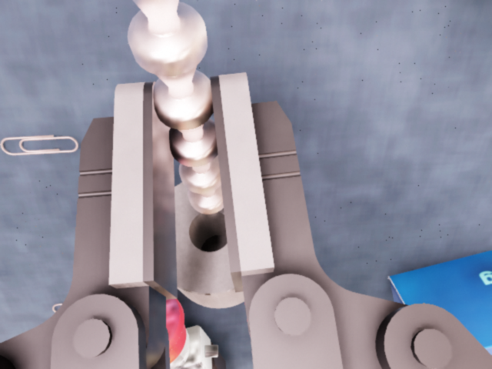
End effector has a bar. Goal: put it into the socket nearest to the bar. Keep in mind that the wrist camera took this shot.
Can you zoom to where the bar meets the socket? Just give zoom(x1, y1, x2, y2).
zoom(110, 110, 300, 300)
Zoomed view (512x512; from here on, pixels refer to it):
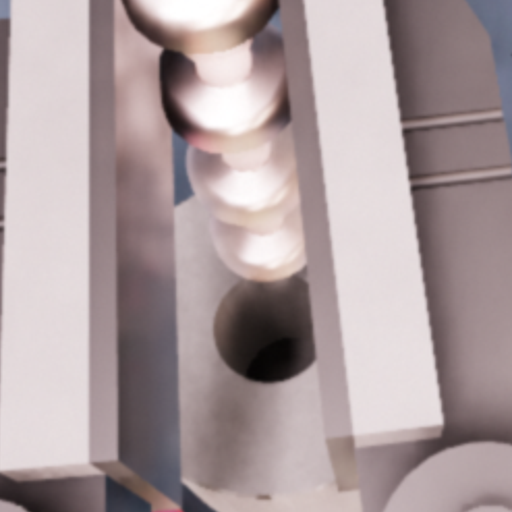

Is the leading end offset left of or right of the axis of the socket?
Right

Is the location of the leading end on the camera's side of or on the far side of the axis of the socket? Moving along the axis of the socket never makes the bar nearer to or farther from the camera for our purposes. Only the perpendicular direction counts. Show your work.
Leading end at (267, 233), socket at (270, 326)
Gap along the axis ≈ 24.2 mm
Pushed straight in, it lands at (287, 300)
Its miss has a component of 18.5 px away from the camera
Scale that way ≈ 7.58 px/mm
Offset = 18.5 / 7.58 = 2.4 mm
So: Far side

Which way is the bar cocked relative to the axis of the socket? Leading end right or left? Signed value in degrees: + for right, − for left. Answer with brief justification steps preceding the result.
Leading end at (267, 233)
30 mm back along its center line: (233, 103)
If it were straight, that would be at (229, 105)
The difference has a component of 4.4 px right
At about 12.04 px/mm, that's 4.4 / 12.04 = 0.4 mm
Its rear end leans asin(0.4 / 30) = 1° that way, so its leading end points left
So: -1

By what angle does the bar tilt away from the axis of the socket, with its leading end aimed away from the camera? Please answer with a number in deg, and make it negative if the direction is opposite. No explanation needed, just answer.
0

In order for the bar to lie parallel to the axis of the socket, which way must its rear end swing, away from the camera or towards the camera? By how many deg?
0°

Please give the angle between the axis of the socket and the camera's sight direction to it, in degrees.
17

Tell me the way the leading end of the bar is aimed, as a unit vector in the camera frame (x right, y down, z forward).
[0.02, 0.39, 0.92]

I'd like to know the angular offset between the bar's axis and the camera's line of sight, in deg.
22

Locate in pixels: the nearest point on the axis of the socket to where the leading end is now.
(247, 262)

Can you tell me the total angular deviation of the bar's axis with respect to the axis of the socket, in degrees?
1

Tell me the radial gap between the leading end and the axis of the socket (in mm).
3.9
